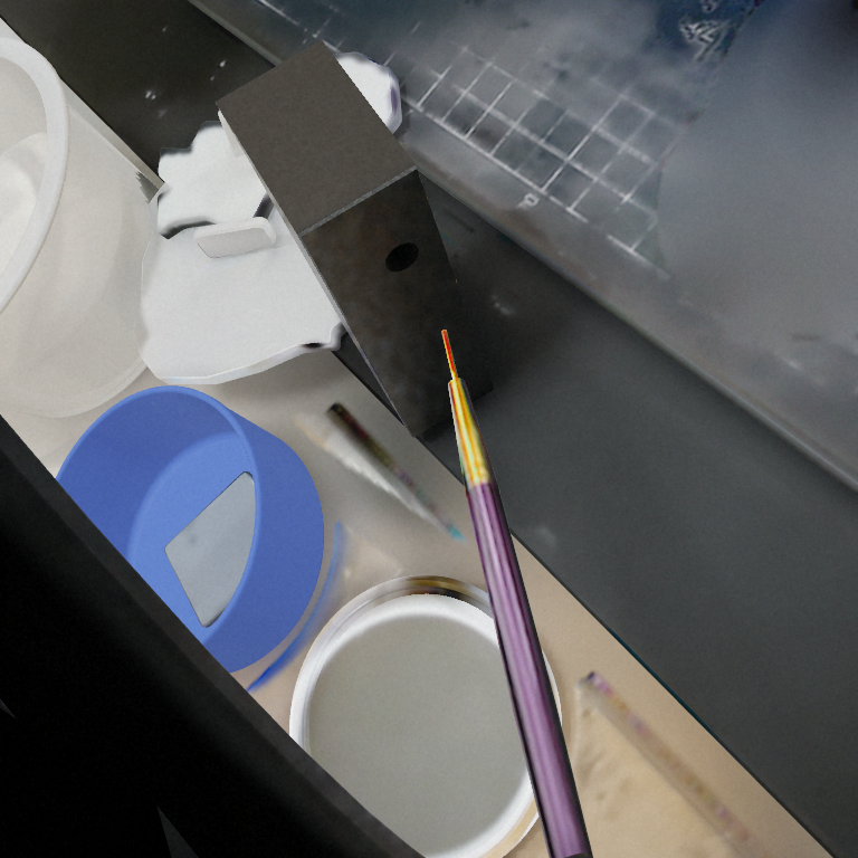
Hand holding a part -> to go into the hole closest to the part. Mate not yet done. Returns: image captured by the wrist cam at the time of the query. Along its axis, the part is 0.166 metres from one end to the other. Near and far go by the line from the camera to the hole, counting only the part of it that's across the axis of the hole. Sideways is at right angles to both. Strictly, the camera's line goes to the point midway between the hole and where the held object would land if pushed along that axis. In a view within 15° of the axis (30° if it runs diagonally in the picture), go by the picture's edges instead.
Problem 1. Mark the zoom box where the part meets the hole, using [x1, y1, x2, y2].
[320, 210, 570, 460]
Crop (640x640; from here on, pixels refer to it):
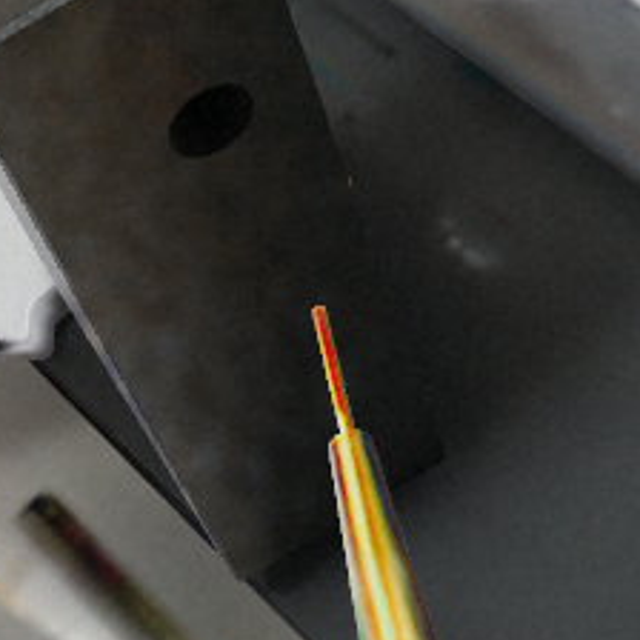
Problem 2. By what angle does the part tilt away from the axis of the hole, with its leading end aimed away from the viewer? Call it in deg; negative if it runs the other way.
12
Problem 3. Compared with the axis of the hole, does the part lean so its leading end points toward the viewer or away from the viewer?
Away
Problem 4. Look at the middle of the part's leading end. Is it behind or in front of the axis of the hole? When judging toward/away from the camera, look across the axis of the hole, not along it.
Behind
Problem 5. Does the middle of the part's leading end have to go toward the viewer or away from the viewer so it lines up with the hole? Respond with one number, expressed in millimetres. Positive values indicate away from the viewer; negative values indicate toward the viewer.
-7.9
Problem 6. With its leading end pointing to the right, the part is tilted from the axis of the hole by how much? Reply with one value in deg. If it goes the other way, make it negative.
15
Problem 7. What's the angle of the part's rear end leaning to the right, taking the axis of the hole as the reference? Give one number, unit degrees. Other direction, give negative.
-15
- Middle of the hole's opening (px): (211, 121)
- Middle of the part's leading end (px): (318, 310)
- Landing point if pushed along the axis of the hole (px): (233, 184)
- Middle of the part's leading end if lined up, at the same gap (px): (299, 249)
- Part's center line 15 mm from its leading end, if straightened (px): (418, 457)
